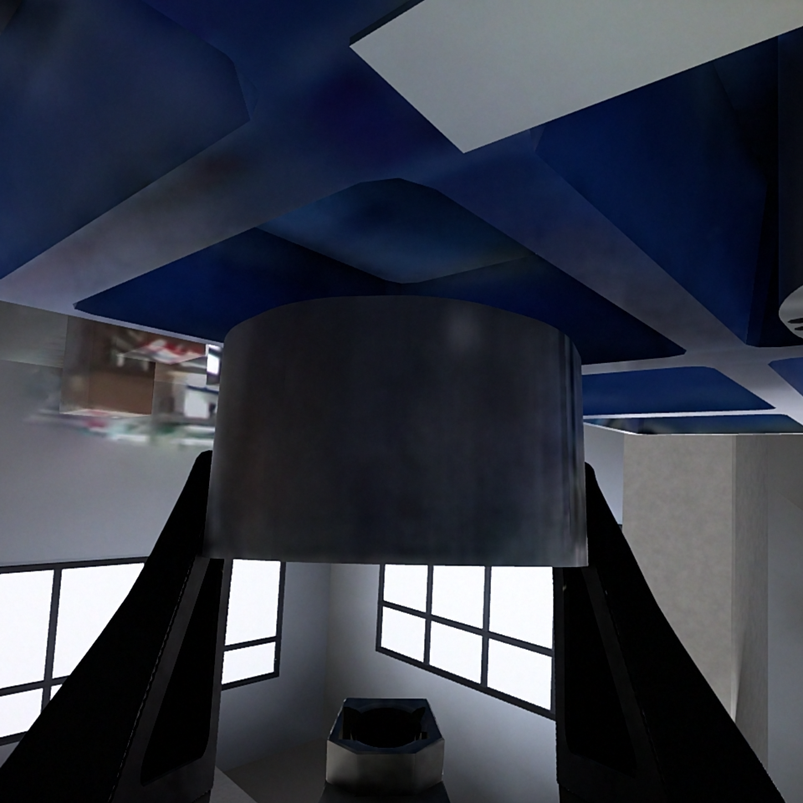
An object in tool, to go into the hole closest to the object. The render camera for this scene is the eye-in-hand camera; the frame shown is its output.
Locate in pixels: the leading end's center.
(404, 369)
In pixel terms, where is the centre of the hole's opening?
(399, 332)
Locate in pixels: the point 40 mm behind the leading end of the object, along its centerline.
(398, 557)
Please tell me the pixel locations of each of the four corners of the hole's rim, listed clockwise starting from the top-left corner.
(60, 307), (400, 163), (695, 355), (399, 381)
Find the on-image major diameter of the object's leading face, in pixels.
355 px
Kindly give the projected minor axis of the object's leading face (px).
114 px
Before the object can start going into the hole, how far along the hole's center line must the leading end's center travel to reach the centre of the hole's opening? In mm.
10.0 mm
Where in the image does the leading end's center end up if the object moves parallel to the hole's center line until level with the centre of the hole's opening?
(406, 324)
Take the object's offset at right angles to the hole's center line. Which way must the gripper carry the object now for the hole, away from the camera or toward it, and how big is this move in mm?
Away from the camera, 8.1 mm.
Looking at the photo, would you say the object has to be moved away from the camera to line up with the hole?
Yes
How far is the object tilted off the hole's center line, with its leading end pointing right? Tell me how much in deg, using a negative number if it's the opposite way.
-1
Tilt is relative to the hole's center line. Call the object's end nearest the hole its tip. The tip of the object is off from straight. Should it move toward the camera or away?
toward
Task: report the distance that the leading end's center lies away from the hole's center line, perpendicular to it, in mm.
8.2 mm
